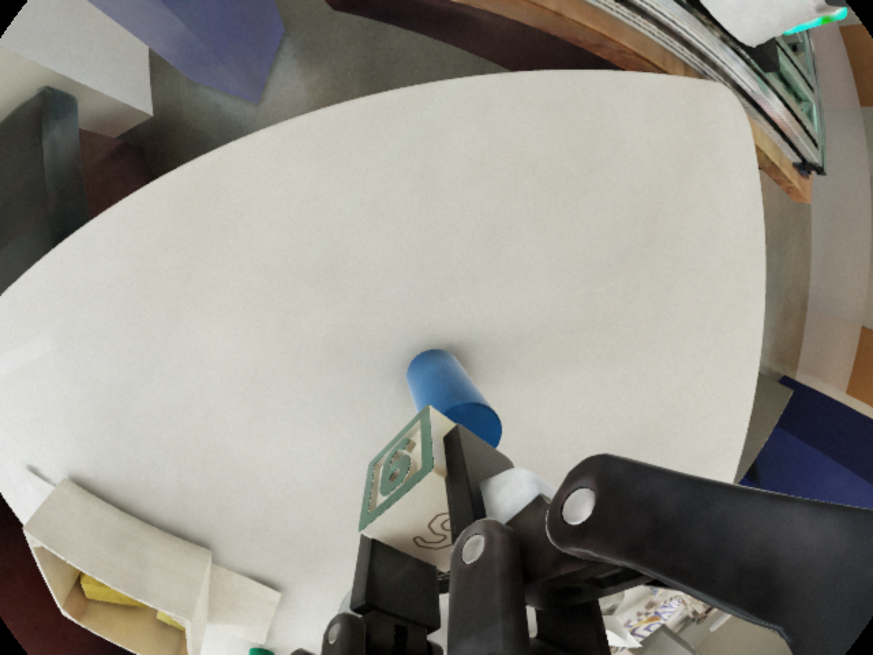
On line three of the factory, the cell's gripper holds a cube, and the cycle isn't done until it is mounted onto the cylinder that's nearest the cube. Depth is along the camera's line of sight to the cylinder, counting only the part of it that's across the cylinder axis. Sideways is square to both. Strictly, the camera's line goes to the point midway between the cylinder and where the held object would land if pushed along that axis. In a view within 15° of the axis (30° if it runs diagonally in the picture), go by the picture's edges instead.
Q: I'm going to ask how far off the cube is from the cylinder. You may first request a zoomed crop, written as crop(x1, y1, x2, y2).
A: crop(280, 290, 580, 590)
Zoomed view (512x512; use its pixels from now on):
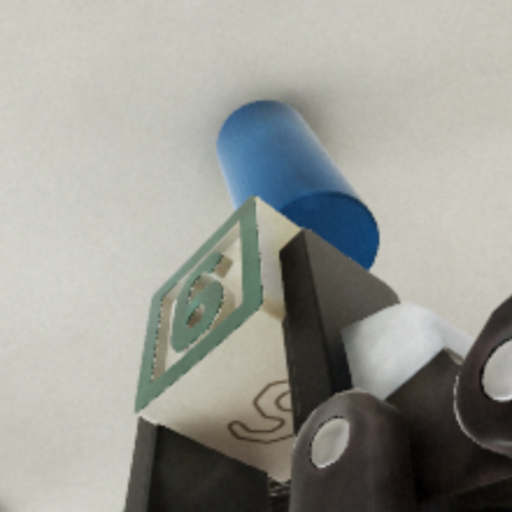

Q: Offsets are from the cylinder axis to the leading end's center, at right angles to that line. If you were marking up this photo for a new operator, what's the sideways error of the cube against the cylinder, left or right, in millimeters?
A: Left, 13.0 mm

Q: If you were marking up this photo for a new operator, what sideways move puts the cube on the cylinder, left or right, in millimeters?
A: Right, 13.0 mm

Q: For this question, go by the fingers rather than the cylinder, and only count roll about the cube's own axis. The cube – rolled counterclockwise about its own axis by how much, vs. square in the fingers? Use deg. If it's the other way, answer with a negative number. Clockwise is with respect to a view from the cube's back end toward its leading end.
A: -1

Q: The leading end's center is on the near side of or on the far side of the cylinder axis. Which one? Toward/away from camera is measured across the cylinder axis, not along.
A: near side

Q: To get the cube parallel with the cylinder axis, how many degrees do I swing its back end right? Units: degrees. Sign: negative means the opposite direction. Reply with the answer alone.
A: +8

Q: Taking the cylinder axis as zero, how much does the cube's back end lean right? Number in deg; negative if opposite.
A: -8
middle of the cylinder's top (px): (318,253)
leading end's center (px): (262,289)
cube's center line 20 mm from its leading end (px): (270,363)
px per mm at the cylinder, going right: 4.7
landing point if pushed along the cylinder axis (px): (248,247)
